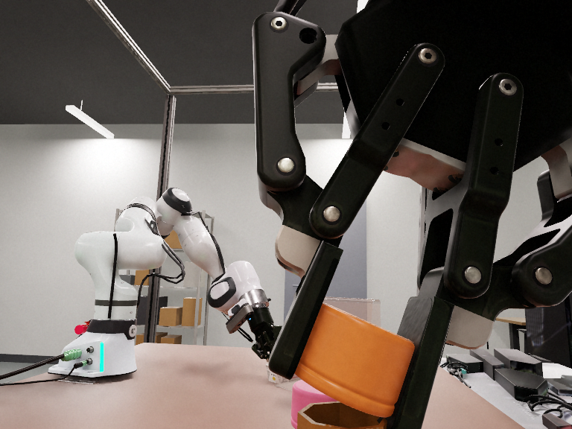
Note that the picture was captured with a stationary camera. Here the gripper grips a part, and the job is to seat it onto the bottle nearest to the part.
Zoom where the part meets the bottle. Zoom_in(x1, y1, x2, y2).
zoom_in(250, 219, 460, 429)
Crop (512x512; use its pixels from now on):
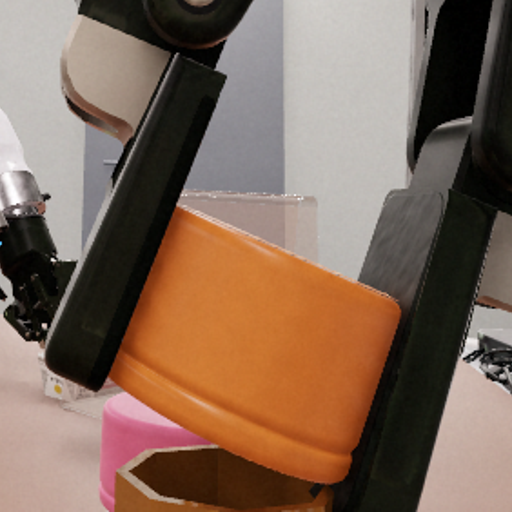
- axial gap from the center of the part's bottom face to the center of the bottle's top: 6.4 mm

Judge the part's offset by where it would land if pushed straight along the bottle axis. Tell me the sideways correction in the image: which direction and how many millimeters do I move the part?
Right, 1.7 mm

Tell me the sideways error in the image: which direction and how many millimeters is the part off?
Left, 1.7 mm
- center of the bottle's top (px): [228, 475]
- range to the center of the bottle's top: 12.6 cm
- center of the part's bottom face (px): [213, 417]

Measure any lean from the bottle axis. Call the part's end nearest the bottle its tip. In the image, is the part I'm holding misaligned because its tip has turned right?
No

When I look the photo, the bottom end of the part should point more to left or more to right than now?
right
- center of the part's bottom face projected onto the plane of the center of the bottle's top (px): [213, 476]

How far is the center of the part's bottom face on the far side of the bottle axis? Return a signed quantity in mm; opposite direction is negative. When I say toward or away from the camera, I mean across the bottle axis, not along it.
-0.6
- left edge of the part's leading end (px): [92, 357]
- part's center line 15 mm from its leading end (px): [261, 294]
